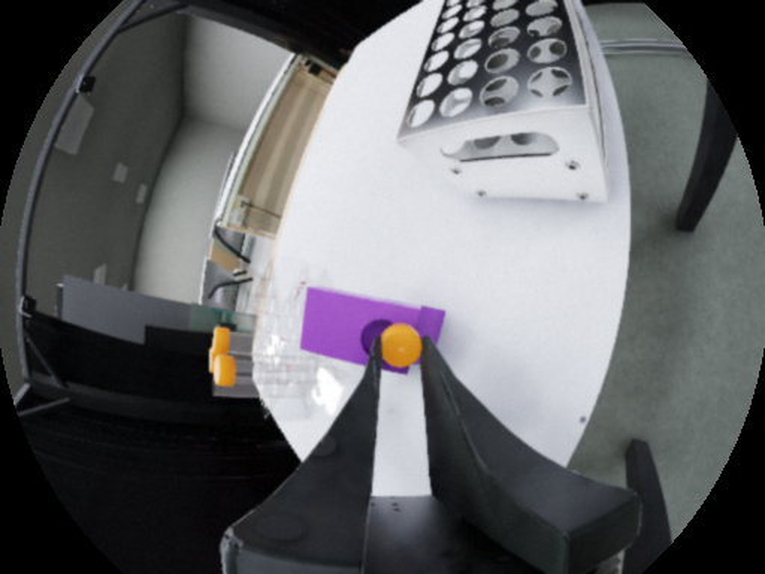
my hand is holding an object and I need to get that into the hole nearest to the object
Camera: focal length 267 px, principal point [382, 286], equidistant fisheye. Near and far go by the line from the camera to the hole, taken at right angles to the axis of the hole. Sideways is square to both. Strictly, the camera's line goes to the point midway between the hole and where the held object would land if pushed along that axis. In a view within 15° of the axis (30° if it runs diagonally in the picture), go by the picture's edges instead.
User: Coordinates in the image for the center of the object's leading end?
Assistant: [400, 342]
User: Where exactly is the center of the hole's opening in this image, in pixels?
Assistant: [381, 340]
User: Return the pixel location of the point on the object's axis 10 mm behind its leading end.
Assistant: [401, 348]
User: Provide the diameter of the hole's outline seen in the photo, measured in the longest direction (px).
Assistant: 43 px
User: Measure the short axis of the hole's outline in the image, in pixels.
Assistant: 41 px
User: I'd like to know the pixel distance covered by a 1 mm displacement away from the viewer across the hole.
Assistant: 1.7
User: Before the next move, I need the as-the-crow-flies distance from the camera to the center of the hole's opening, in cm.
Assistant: 14.9 cm
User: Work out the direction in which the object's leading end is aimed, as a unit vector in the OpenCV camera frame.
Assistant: [0.01, -0.12, 0.99]
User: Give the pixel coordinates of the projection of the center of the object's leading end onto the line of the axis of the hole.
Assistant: [380, 341]
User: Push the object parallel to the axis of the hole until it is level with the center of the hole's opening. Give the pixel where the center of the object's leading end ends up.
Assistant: [400, 340]
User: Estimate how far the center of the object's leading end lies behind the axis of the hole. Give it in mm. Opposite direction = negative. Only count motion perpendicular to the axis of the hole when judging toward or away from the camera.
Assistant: -5
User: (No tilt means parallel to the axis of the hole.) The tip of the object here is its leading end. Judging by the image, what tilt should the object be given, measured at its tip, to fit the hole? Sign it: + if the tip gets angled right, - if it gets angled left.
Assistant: 9.8°
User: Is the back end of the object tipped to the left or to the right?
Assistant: right
